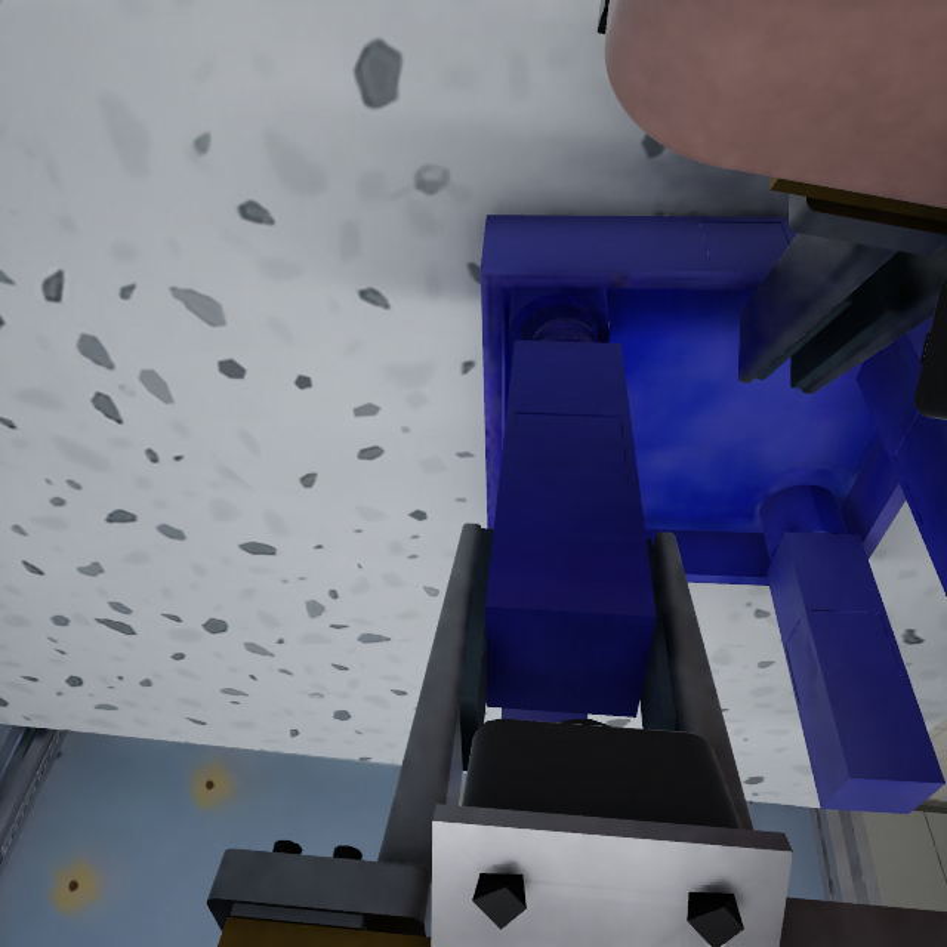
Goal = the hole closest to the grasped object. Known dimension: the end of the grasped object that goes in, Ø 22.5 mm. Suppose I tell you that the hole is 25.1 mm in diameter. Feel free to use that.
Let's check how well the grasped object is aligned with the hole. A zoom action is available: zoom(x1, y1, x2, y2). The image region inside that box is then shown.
zoom(390, 250, 720, 580)
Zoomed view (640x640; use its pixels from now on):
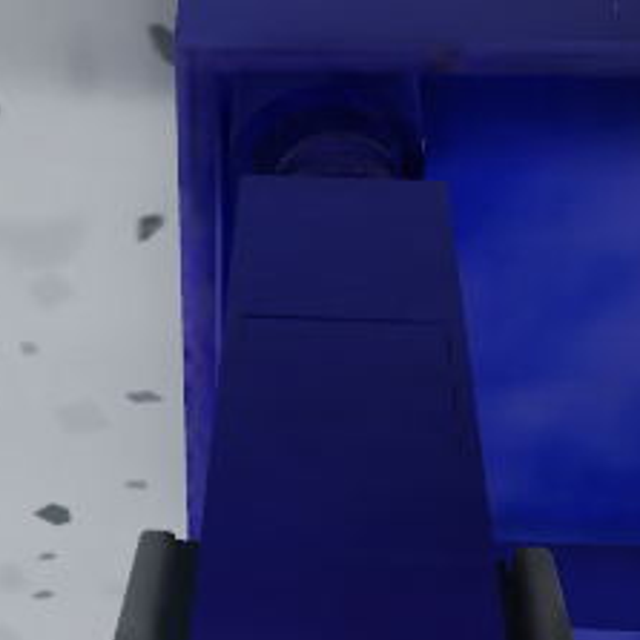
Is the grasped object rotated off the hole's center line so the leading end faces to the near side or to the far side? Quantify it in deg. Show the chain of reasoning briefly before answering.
If it were straight, the grasped object would be seen about 38° from end-on
It's seen about 28° from end-on
Its back end leans 38 - 28 = 10° to the near side, so its leading end points to the far side
Answer: far side, 10 degrees
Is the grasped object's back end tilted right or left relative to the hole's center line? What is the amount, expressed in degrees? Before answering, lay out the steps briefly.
Leading end at (337, 186)
50 mm back along its center line: (337, 359)
If it were straight, that would be at (341, 407)
The difference has a component of 3.0 px left
At about 7.21 px/mm, that's 3.0 / 7.21 = 0.4 mm
Its back end leans asin(0.4 / 50) = 0° that way
Answer: 0 degrees
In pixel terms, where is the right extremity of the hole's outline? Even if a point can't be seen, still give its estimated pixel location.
(402, 165)
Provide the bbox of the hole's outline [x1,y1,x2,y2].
[250, 105, 402, 226]
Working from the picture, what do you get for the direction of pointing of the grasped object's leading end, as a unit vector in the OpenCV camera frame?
[0.09, -0.61, 0.79]
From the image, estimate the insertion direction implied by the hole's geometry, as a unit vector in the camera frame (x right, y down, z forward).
[0.07, -0.74, 0.67]
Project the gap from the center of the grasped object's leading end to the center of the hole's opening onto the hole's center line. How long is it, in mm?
4.8 mm
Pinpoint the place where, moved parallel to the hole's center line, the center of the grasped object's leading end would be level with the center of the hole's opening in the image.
(336, 168)
